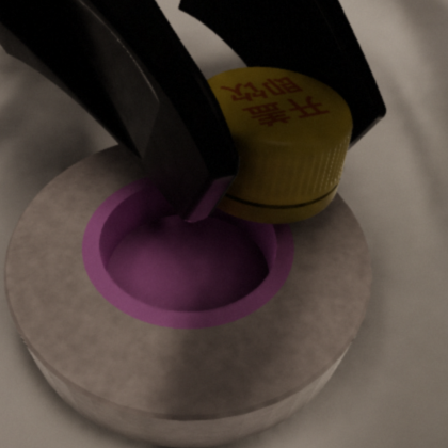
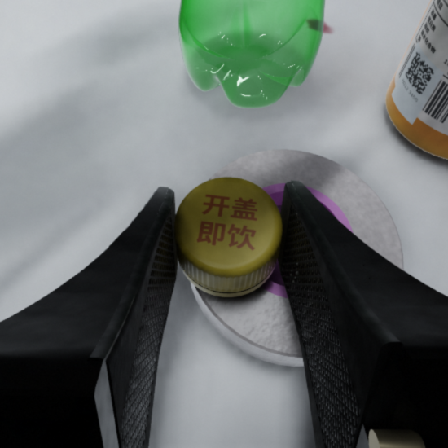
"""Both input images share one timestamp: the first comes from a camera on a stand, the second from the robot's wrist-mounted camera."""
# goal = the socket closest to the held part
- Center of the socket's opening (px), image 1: (188, 237)
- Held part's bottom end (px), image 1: (264, 170)
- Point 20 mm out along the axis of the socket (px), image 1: (188, 147)
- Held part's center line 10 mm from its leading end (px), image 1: (270, 129)
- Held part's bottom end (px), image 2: (227, 245)
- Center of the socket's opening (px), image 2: (293, 236)
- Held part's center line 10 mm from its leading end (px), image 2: (228, 231)
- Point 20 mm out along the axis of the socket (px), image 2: (303, 206)
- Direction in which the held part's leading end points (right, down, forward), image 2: [-0.01, 0.62, 0.78]
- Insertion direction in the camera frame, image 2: [-0.02, 0.61, 0.79]
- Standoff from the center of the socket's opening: 3.7 mm
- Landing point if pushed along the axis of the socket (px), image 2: (227, 250)
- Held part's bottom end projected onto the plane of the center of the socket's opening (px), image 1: (262, 184)
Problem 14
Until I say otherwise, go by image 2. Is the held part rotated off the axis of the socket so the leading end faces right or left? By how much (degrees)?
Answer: 1° right
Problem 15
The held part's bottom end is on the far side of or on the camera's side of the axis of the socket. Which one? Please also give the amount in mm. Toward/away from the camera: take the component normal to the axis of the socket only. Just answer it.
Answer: 10.3 mm to the camera's side
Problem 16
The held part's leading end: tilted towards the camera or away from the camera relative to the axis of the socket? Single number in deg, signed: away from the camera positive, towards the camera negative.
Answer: -1
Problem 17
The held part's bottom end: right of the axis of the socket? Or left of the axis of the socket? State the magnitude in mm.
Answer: 19.0 mm left
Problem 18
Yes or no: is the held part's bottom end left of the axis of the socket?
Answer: Yes
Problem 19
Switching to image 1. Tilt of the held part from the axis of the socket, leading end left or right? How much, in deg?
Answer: 1° left
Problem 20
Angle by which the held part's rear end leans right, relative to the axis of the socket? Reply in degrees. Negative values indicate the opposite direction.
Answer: +1
